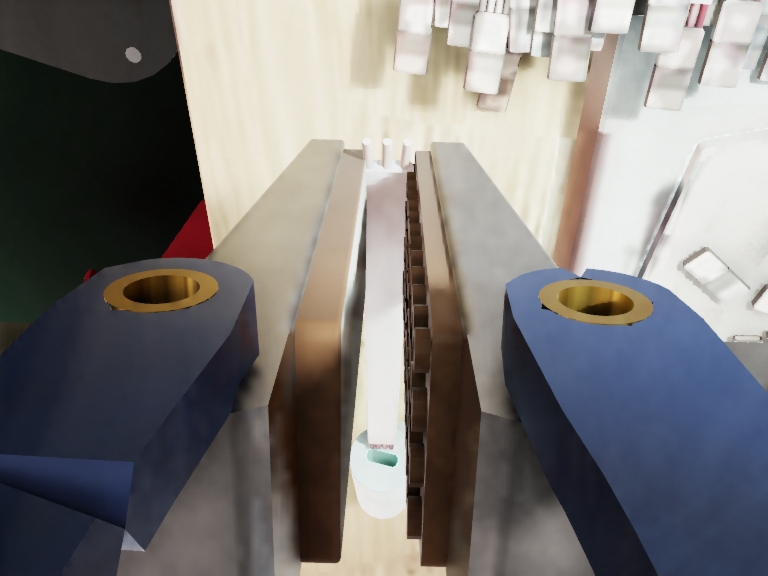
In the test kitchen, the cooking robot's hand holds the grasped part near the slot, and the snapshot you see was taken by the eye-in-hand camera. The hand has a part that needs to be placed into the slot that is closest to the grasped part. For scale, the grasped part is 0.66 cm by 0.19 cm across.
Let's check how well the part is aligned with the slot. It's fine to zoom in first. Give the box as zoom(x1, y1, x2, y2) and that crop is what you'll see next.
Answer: zoom(330, 380, 430, 480)
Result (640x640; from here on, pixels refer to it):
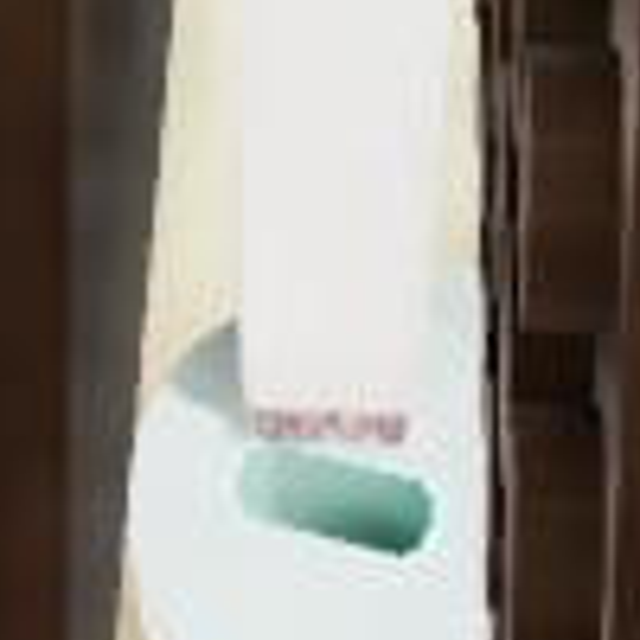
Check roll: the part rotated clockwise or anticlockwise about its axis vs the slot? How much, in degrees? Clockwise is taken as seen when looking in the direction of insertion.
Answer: 13° anticlockwise
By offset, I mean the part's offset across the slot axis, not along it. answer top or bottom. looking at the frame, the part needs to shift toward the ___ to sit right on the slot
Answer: bottom
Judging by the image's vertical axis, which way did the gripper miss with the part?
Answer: Up
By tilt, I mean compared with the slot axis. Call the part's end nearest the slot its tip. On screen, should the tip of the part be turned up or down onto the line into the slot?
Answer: up
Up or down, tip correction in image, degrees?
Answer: Up 7°
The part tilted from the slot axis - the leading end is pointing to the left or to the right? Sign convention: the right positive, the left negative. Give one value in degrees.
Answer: -1
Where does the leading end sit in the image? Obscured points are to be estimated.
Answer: x=331, y=428
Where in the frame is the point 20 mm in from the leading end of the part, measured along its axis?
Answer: x=334, y=239
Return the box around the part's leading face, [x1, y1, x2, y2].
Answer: [253, 412, 409, 445]
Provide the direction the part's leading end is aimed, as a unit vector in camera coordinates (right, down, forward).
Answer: [-0.01, 0.50, 0.87]
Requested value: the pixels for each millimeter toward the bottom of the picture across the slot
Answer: 26.6
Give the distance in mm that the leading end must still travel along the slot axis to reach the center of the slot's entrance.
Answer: Unclear when looking along the axis: probably 0 to 14 mm. A side view would settle it.
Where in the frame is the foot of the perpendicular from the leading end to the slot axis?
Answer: x=333, y=485
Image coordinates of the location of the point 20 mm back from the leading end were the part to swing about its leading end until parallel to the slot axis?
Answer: x=327, y=306
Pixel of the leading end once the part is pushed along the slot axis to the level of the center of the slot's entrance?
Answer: x=331, y=443
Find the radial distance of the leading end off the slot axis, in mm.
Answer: 2.1
